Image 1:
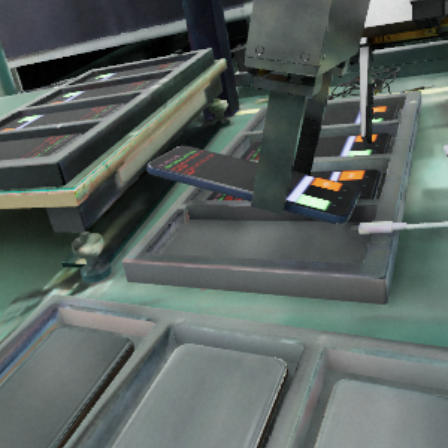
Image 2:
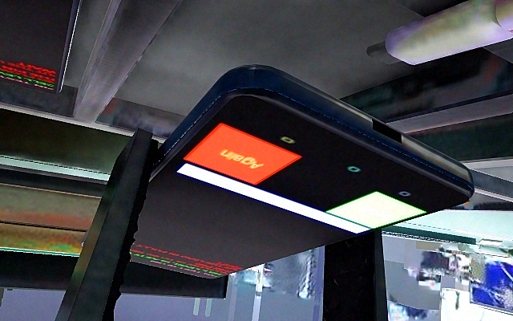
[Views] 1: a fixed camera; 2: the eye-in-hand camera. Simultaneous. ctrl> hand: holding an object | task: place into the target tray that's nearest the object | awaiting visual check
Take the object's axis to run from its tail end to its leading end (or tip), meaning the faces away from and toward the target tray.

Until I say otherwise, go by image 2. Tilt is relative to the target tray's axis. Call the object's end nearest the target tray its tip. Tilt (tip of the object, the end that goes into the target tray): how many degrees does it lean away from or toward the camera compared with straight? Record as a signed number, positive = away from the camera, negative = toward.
18°

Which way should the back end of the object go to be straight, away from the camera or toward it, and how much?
Away from the camera, 18 degrees.

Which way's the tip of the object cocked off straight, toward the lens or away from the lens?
Away

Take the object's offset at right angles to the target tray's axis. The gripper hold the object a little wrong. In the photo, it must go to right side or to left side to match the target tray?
Right side
